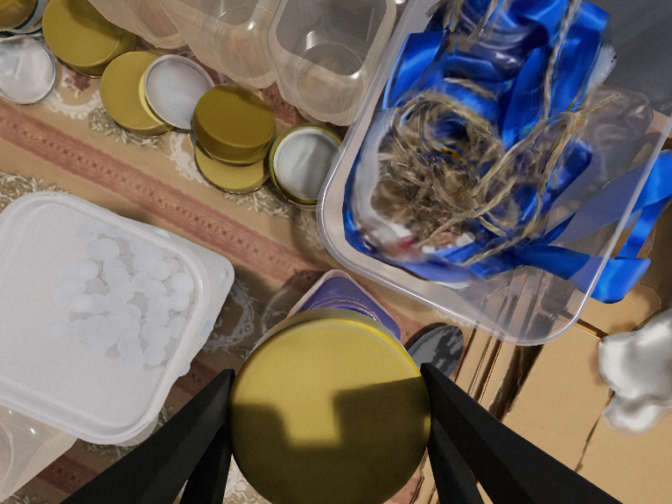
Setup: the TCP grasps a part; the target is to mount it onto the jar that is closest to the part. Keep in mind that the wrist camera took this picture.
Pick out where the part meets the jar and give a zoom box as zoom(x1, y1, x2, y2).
zoom(150, 114, 540, 504)
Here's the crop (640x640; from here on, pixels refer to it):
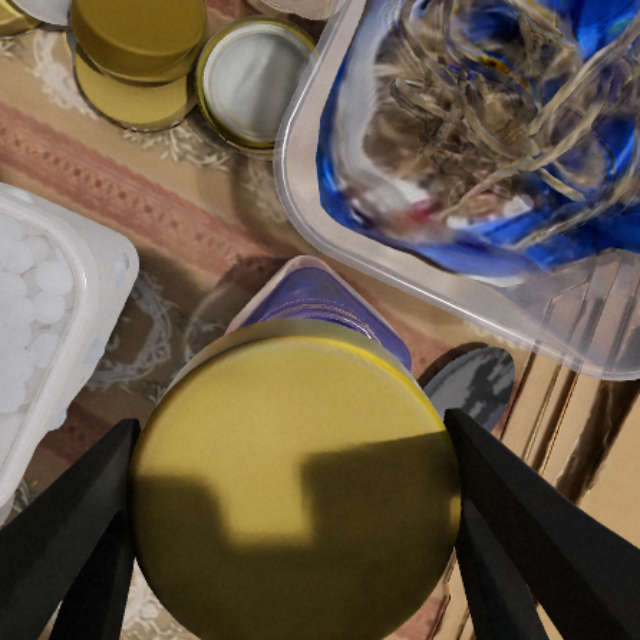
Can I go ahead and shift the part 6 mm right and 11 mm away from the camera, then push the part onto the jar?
Yes. It's already straight, so go ahead.
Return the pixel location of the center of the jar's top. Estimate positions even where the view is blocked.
(314, 387)
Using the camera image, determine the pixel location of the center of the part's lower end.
(294, 462)
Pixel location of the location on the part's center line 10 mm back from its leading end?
(294, 488)
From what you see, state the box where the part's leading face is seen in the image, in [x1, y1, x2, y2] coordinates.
[147, 317, 439, 603]
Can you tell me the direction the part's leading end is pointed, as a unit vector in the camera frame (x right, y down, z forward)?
[-0.02, -0.04, 1.00]
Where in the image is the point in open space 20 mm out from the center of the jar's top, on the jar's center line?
(317, 408)
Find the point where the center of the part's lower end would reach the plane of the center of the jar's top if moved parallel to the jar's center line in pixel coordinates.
(292, 357)
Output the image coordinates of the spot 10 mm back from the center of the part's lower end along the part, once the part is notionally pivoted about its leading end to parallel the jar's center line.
(294, 487)
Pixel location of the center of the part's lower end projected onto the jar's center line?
(331, 513)
